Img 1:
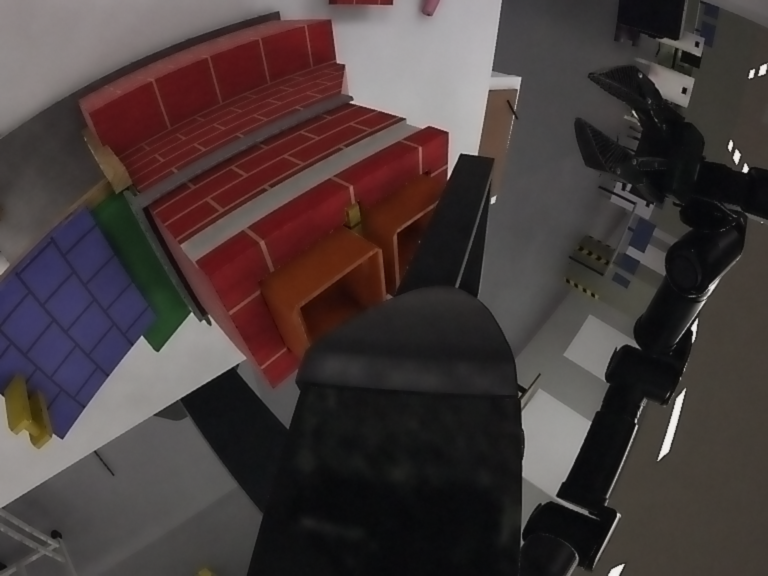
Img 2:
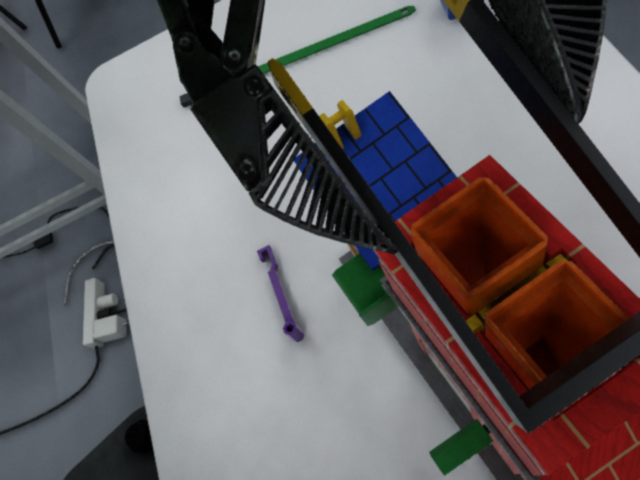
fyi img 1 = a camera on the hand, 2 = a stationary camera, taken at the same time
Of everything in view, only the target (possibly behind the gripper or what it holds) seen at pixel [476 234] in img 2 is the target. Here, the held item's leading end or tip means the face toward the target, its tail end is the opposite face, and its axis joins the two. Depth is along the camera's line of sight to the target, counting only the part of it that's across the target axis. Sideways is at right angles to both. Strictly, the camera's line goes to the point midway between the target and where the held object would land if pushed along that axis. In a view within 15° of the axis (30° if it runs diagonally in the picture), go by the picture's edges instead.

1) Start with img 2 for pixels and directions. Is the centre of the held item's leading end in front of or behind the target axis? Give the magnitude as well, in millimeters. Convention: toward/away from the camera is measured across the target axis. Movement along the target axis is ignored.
behind, 5.3 mm

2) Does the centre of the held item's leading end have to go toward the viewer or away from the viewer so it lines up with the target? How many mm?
toward, 5.3 mm

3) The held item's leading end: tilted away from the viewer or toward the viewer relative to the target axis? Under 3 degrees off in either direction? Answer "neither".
away

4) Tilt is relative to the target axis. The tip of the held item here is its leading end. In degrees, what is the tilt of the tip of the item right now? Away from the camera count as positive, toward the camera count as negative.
+18°

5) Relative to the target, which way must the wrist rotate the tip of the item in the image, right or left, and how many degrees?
Right, 15 degrees

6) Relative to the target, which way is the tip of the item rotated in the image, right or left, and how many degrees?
Left, 15 degrees
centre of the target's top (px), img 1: [347, 313]
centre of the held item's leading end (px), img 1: [402, 369]
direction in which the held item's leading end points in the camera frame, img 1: [-0.93, -0.20, 0.30]
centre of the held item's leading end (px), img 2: [471, 185]
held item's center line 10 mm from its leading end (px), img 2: [478, 179]
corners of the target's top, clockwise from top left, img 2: [405, 227], [484, 171], [554, 241], [467, 302]
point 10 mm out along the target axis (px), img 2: [475, 224]
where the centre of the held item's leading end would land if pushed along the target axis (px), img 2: [473, 222]
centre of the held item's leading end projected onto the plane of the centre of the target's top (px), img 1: [336, 317]

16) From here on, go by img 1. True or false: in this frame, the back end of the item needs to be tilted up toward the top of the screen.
False

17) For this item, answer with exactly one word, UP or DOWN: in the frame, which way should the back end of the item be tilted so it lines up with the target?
DOWN

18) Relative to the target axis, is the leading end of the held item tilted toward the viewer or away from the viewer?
toward

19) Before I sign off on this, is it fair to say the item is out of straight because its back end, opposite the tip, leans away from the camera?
Yes
